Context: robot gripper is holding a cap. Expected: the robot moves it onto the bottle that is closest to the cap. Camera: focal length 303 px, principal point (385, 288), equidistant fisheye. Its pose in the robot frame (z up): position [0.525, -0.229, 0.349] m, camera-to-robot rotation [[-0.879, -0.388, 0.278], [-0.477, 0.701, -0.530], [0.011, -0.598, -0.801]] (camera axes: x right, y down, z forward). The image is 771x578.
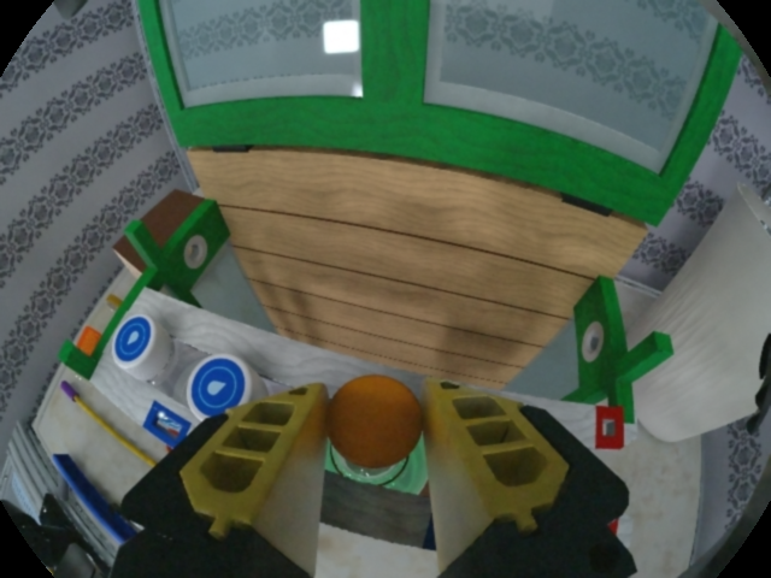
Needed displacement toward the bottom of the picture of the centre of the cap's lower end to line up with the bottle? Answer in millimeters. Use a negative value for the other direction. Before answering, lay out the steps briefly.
Bottom at (374, 425), bottle at (368, 445)
Gap along the axis ≈ 2.9 mm
Pushed straight on, it lands at (374, 426)
Its miss has a component of 18.7 px toward the top of the picture
Scale that way ≈ 2.81 px/mm
Offset = 18.7 / 2.81 = 6.7 mm
=> 6.7

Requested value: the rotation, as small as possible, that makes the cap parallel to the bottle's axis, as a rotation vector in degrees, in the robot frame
[3, 2, 0]
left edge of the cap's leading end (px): (329, 423)
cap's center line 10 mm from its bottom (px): (374, 421)
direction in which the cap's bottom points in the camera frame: [-0.02, 0.55, 0.84]
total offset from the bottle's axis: 7.0 mm
